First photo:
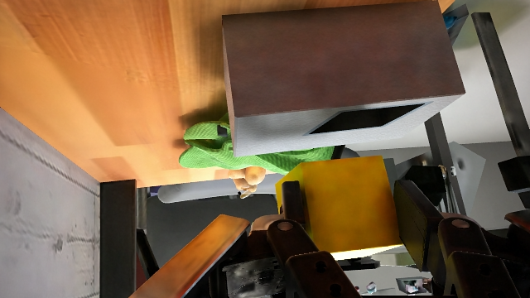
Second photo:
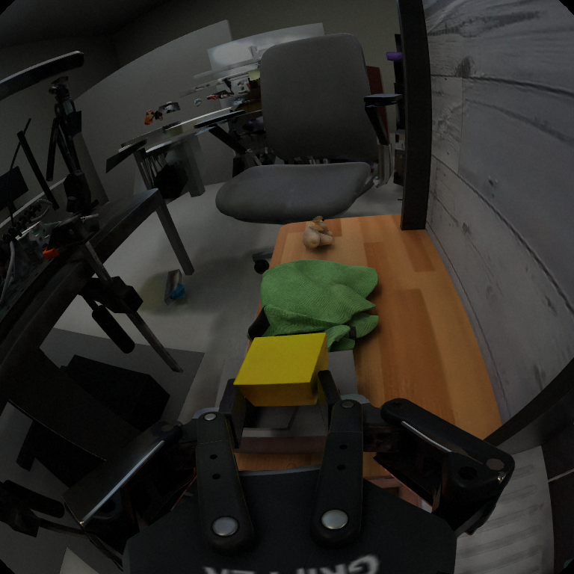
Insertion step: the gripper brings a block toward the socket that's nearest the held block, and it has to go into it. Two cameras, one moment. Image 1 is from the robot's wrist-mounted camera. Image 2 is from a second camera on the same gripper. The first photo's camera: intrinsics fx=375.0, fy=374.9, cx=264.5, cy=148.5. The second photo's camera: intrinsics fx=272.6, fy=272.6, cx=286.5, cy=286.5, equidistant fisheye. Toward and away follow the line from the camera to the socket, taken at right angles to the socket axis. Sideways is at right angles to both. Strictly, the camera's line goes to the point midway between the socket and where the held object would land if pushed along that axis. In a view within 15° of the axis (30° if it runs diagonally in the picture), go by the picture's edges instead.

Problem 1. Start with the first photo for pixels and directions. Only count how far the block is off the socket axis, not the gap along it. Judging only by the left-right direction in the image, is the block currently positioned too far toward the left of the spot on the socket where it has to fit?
Yes
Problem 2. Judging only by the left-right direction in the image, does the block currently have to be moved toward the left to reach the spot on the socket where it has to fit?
No
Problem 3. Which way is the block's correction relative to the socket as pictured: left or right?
Right
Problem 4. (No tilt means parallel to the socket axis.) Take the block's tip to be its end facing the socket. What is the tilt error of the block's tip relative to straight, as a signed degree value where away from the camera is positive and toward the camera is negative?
+8.8°
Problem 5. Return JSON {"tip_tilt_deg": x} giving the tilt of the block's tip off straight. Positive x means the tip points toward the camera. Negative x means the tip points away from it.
{"tip_tilt_deg": -8.8}
